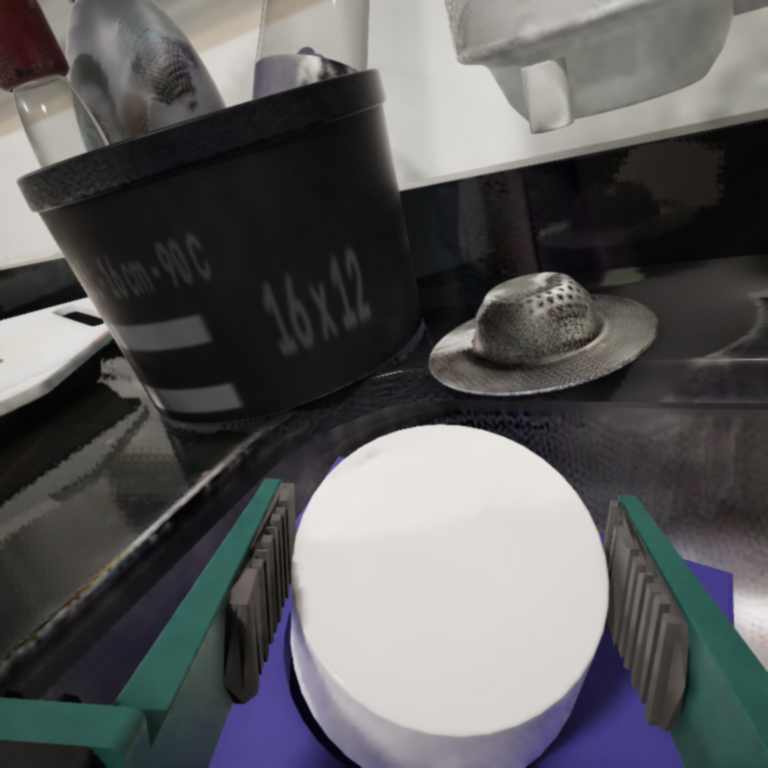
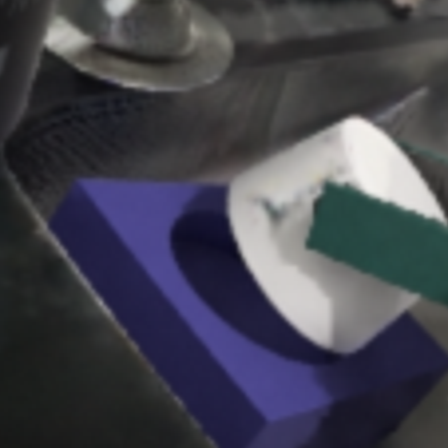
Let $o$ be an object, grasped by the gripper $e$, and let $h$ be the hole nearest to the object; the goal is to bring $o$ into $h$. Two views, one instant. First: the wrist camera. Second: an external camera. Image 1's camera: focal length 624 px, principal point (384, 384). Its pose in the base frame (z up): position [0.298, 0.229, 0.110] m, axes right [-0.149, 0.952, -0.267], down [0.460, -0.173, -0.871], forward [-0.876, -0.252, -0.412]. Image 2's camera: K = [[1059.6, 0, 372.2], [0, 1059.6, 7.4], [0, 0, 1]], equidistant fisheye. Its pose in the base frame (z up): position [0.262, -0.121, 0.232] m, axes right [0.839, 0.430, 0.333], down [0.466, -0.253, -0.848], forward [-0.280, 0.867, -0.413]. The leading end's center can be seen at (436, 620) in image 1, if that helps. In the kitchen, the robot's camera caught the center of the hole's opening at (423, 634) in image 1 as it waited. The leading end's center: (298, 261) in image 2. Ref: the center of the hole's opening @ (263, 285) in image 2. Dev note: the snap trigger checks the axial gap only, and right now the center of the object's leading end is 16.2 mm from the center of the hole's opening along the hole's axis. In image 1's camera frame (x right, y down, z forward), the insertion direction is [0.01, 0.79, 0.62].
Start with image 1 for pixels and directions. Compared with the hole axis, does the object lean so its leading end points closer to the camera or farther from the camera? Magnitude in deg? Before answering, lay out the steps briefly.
If it were straight, the object would be seen about 31° from end-on
It's seen about 15° from end-on
Its rear end leans 31 - 15 = 16° closer to the camera, so its leading end points farther from the camera
So: farther, 16°
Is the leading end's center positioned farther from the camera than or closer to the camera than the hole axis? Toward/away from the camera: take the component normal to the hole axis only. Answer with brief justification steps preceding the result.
Image 1: leading end at (436, 620), hole at (423, 634)
Image 2: leading end at (298, 261), hole at (263, 285)
Let g be the gap along the axis, d the offset away from image 1's camera, and s the offset to the right in image 1
s ≈ 3.4 mm
In image 1 it looks 4.0 mm out along the axis: 0.5 g + 0.86 d - 0.01 s = 4.0
In image 2 it looks 15.6 mm out along the axis: 0.89 g + 0.07 d + 0.44 s = 15.6
Solving: g = 16.2 mm, d = -4.7 mm
So: closer
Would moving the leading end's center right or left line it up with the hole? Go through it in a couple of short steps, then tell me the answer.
Leading end at (436, 620), hole at (423, 634)
Gap along the axis ≈ 16.2 mm
Pushed straight in, it lands at (433, 650)
Its miss has a component of 11.2 px right
Scale that way ≈ 3.35 px/mm
Offset = 11.2 / 3.35 = 3.3 mm
So: left
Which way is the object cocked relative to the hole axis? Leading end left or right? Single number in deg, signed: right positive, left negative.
-2
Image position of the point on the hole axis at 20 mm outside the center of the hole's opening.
(426, 596)
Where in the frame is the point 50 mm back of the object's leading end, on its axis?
(448, 556)
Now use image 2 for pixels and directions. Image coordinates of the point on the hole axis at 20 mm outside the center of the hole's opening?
(292, 248)
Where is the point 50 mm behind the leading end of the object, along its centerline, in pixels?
(401, 192)
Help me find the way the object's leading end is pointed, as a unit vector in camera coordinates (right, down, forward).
[-0.78, 0.58, 0.22]
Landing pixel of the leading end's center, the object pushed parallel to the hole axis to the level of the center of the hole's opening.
(275, 290)
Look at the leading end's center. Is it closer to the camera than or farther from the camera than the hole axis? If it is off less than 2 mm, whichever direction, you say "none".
farther
